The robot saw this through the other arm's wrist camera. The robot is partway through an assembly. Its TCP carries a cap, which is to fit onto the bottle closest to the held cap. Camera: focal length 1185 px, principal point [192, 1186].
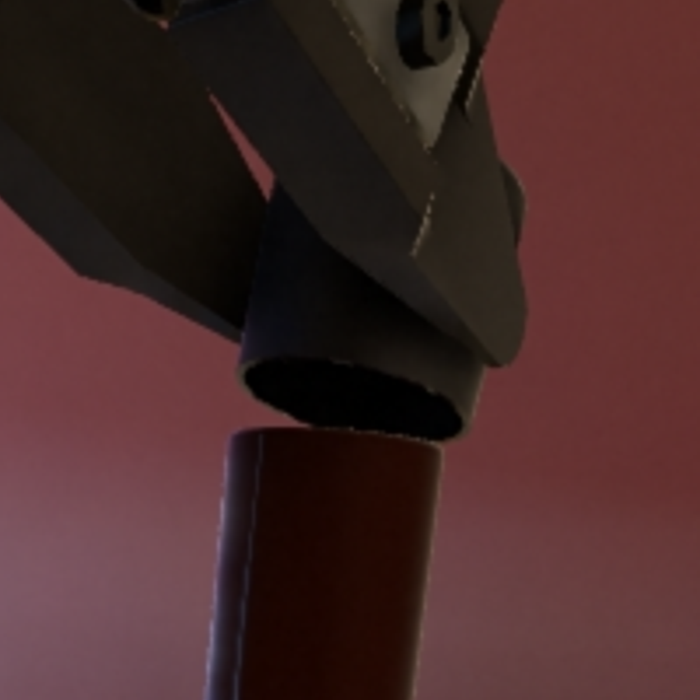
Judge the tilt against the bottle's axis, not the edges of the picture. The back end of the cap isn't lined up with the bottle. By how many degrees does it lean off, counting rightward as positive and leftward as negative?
+7.7°
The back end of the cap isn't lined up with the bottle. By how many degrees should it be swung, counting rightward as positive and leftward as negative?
-7.7°
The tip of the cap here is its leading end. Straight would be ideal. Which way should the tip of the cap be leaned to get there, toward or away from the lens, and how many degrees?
Away from the lens, 8.1°
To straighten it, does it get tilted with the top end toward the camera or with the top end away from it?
Top toward
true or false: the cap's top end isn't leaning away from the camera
false
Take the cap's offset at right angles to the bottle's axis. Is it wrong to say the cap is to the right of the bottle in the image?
No
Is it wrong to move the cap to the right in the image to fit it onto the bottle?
Yes
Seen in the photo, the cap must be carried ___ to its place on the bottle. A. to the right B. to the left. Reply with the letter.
B
